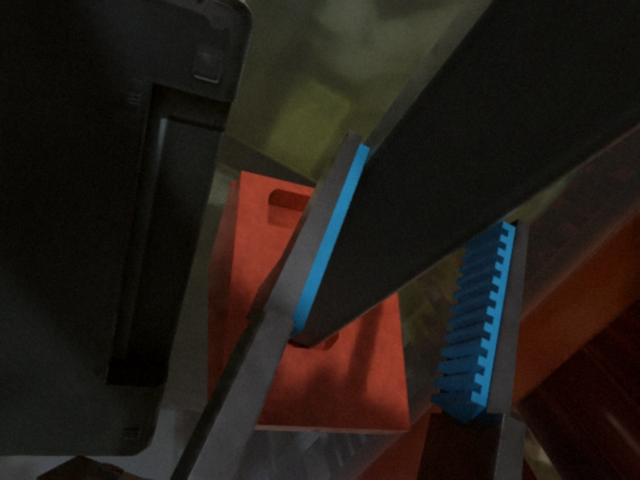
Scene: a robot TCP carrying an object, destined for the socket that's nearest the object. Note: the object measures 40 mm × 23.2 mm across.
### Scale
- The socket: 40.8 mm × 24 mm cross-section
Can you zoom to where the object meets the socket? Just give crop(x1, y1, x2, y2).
crop(160, 80, 500, 420)
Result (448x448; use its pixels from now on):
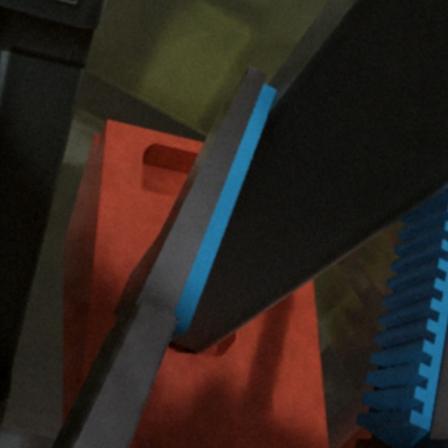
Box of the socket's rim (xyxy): [132, 286, 235, 355]
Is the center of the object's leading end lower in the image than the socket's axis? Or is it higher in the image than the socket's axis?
Higher
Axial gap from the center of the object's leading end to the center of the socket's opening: 7 mm
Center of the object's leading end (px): [174, 309]
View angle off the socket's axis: 27°
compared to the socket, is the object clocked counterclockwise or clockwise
clockwise
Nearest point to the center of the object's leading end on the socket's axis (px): [193, 315]
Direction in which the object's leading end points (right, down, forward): [-0.37, 0.44, 0.82]
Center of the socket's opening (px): [186, 321]
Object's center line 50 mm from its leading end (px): [228, 257]
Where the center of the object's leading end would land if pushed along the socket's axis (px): [168, 314]
